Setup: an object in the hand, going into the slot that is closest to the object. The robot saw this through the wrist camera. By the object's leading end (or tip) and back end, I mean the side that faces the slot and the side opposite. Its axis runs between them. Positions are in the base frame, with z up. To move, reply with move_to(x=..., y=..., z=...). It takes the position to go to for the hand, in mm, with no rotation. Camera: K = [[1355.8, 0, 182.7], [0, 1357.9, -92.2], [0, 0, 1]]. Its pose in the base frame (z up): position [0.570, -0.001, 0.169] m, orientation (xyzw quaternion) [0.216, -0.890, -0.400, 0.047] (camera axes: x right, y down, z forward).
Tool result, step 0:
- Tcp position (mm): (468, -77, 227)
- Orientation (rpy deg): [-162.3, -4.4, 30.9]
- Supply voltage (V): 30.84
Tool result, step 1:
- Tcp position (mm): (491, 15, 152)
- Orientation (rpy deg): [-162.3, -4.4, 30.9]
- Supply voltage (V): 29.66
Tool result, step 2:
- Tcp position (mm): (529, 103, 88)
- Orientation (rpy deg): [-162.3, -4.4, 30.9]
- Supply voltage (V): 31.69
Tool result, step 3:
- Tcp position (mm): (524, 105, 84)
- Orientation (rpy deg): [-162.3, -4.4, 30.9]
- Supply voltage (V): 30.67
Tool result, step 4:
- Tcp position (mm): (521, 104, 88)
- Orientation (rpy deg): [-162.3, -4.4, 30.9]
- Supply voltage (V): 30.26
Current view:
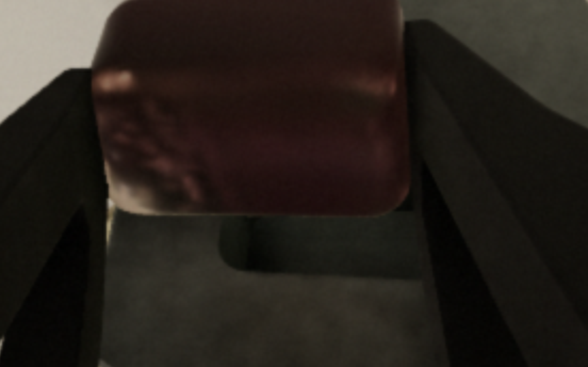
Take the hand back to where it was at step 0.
move_to(x=468, y=-77, z=227)
